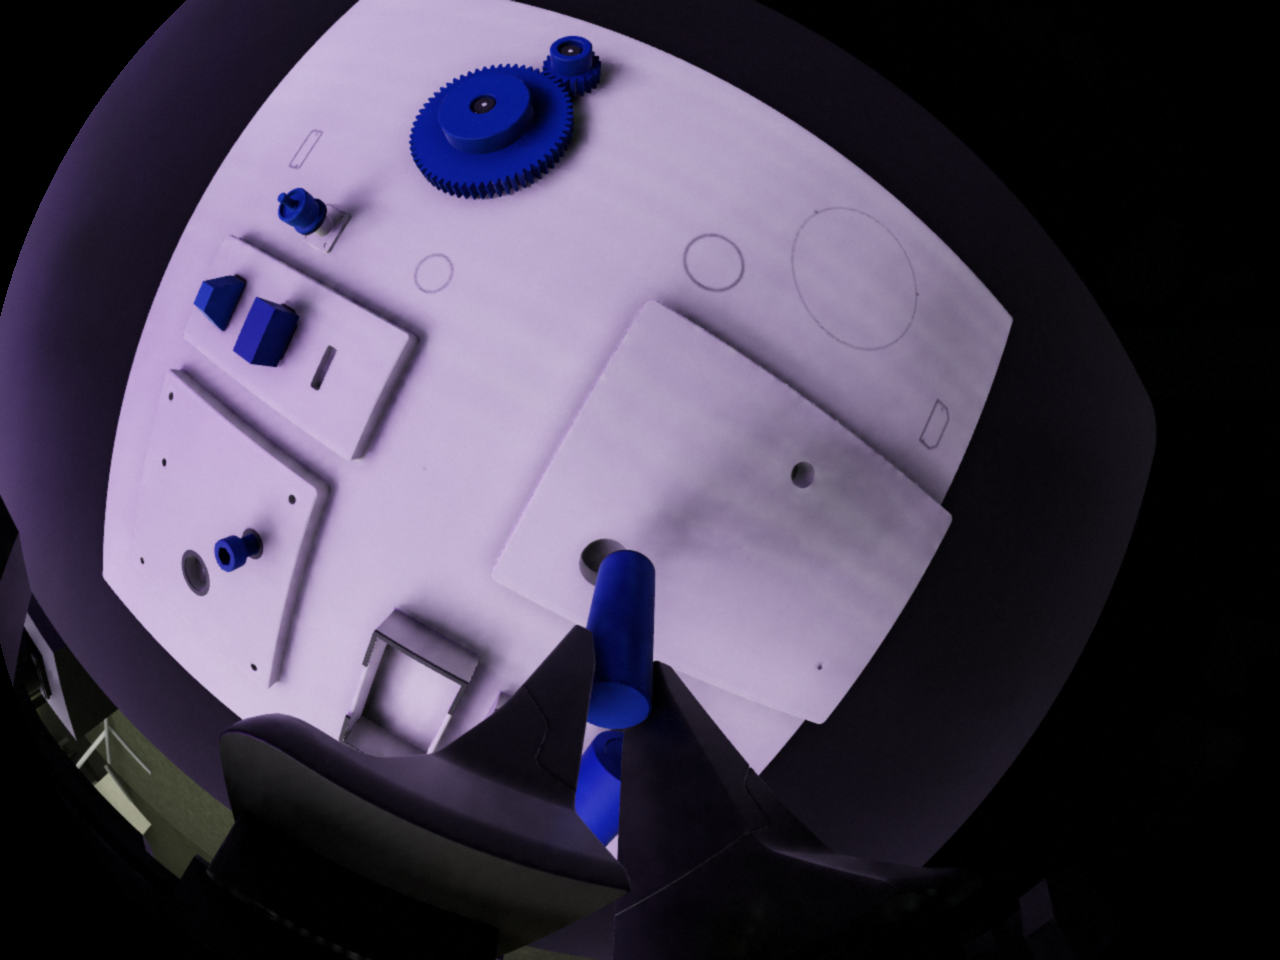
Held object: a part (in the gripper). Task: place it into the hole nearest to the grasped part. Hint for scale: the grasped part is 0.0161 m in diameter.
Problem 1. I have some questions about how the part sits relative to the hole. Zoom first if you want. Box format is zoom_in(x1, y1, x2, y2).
zoom_in(460, 430, 730, 700)
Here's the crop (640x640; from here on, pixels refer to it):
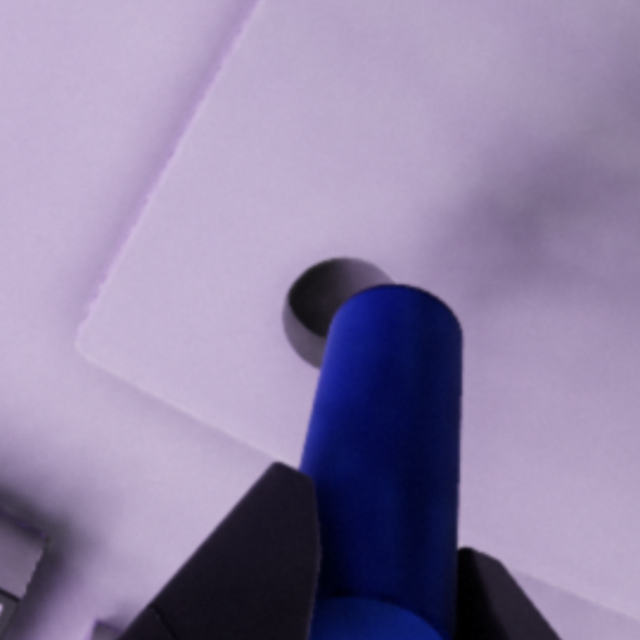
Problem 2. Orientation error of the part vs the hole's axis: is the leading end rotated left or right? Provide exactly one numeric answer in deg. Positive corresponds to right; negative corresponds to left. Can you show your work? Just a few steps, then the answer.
Leading end at (396, 338)
30 mm back along its center line: (375, 507)
If it were straight, that would be at (419, 443)
The difference has a component of 52.8 px left
At about 10.49 px/mm, that's 52.8 / 10.49 = 5.0 mm
Its back end leans asin(5.0 / 30) = 10° that way, so its leading end points right
Answer: 10
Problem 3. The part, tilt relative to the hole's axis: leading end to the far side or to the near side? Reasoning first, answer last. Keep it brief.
If it were straight, the part would be seen about 20° from end-on
It's seen about 34° from end-on
Its back end leans 34 - 20 = 14° to the far side, so its leading end points to the near side
Answer: Near side
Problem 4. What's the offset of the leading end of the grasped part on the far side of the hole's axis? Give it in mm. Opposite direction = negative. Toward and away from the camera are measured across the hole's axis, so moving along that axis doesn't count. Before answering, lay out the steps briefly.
Leading end at (396, 338), hole at (345, 317)
Gap along the axis ≈ 18.6 mm
Pushed straight in, it lands at (386, 293)
Its miss has a component of 17.1 px to the near side
Scale that way ≈ 6.93 px/mm
Offset = 17.1 / 6.93 = 2.5 mm
Answer: -2.5
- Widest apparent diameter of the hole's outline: 123 px
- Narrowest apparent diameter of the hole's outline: 115 px
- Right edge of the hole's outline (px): (406, 308)
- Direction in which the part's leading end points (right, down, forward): [0.04, -0.37, 0.93]
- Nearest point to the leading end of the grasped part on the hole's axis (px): (349, 365)
